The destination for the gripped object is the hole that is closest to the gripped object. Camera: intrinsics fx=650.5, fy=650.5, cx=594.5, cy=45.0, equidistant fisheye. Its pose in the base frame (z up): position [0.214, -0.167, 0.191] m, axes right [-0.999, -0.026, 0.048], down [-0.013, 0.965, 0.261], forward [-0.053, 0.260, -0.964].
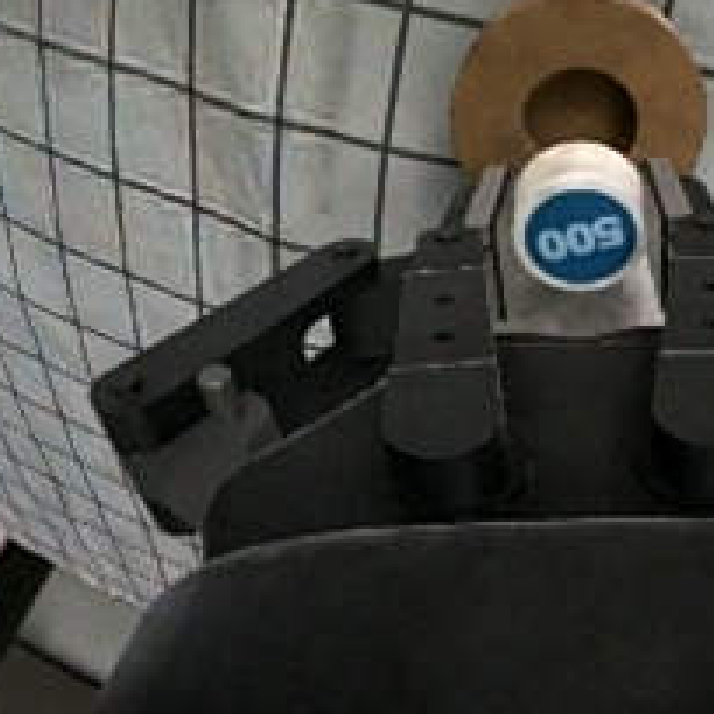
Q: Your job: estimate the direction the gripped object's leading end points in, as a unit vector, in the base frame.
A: [-0.01, -0.01, -1.00]
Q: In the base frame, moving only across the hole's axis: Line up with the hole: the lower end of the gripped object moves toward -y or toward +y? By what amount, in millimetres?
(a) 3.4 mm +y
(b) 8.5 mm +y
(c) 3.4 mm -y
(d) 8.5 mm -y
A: d
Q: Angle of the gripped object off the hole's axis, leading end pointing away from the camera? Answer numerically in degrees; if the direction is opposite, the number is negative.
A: 0
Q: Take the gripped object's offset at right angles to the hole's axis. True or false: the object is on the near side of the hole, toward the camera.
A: False
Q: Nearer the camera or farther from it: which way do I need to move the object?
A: Nearer the camera.
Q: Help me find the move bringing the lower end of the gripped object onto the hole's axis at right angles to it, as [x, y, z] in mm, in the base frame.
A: [-0.6, -8.5, 0.0]
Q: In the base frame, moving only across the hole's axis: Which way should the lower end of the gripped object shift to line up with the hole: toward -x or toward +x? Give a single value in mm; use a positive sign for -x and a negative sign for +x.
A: 0.6
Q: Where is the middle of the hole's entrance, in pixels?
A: (579, 124)
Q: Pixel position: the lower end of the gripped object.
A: (579, 200)
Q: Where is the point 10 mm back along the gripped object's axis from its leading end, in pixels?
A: (580, 221)
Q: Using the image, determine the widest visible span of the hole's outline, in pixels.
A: 119 px
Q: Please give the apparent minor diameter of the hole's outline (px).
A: 110 px
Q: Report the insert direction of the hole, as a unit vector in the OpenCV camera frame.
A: [-0.05, -0.26, 0.96]
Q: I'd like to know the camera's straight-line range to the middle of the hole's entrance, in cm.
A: 18.0 cm
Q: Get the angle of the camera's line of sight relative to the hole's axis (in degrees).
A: 22°
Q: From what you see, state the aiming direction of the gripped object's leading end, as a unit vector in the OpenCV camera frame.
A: [-0.04, -0.27, 0.96]
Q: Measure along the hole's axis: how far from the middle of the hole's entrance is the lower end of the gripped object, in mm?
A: Can't tell exactly at this size: probably 17 to 36 mm. A closer look would help.
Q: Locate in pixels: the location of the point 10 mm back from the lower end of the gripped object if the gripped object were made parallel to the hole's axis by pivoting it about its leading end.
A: (580, 221)
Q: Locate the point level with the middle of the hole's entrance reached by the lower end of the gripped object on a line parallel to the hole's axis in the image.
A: (577, 151)
